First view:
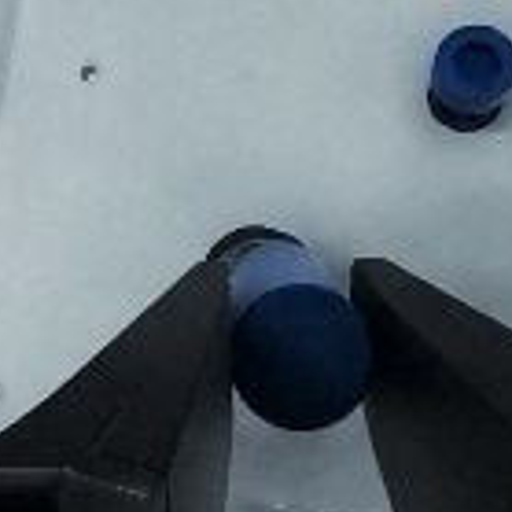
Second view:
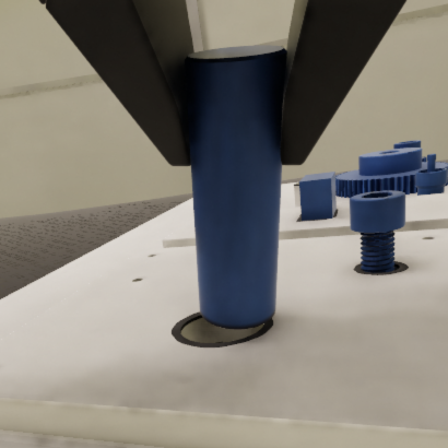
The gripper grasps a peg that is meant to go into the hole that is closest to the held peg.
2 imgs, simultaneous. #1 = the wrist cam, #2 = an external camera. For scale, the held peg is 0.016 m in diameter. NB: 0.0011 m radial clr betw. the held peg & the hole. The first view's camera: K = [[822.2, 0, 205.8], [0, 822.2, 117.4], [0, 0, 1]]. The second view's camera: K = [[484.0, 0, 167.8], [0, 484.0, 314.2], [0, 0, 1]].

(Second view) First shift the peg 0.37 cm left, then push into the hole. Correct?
Not yet. Tilt the peg's back end 5 degrees left and 13 degrees away from the camera, pivoting on its leading end. Then make that move, and guide it straight in.
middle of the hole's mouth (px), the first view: (258, 291)
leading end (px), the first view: (278, 288)
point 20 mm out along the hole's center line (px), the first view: (245, 284)
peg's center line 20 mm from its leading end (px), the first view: (286, 309)
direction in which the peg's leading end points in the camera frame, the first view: [0.04, 0.05, 1.00]
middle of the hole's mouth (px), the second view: (221, 325)
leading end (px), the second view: (237, 309)
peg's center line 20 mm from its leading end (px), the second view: (236, 221)
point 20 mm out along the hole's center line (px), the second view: (210, 234)
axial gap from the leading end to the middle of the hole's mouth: 0.33 cm
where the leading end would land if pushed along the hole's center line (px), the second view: (238, 323)
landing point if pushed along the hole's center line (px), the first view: (280, 289)
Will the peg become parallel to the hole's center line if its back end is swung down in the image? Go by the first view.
no
